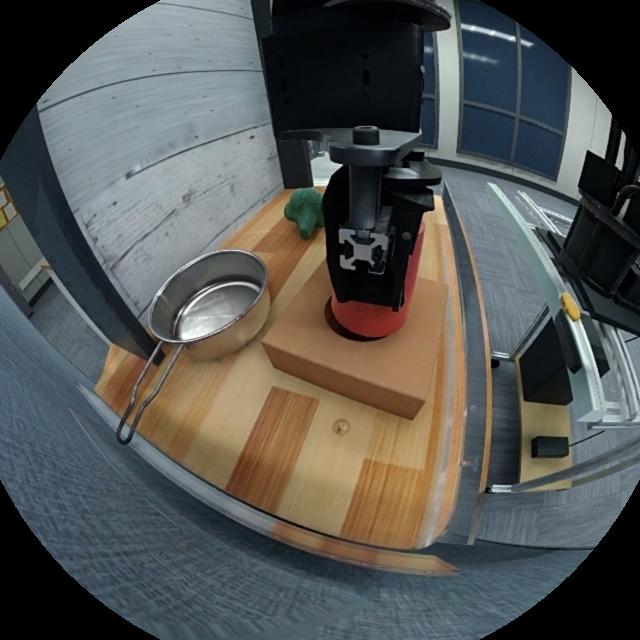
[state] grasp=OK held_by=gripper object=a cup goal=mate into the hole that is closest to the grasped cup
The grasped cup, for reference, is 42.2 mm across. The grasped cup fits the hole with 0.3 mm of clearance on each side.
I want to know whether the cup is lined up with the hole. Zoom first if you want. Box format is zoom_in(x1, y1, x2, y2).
zoom_in(290, 240, 450, 400)
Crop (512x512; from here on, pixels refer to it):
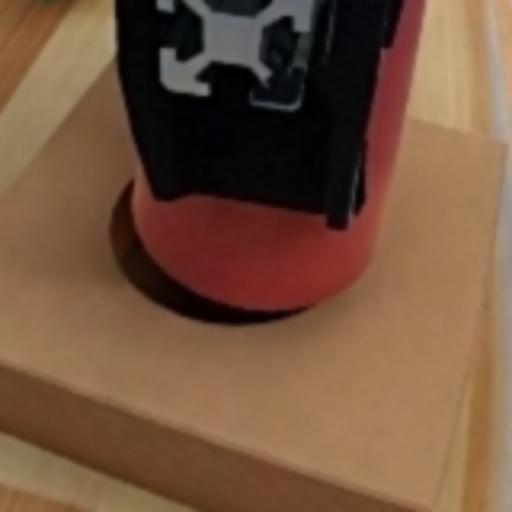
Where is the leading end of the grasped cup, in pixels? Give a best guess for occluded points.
[257, 209]
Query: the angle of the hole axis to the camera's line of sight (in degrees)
43
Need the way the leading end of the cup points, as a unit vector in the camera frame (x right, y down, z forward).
[0.02, 0.63, 0.78]
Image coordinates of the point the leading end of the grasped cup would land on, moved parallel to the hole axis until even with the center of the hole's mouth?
[256, 221]
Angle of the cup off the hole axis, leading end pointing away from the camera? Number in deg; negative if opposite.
2
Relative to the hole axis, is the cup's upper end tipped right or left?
right
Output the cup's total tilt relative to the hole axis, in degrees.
6
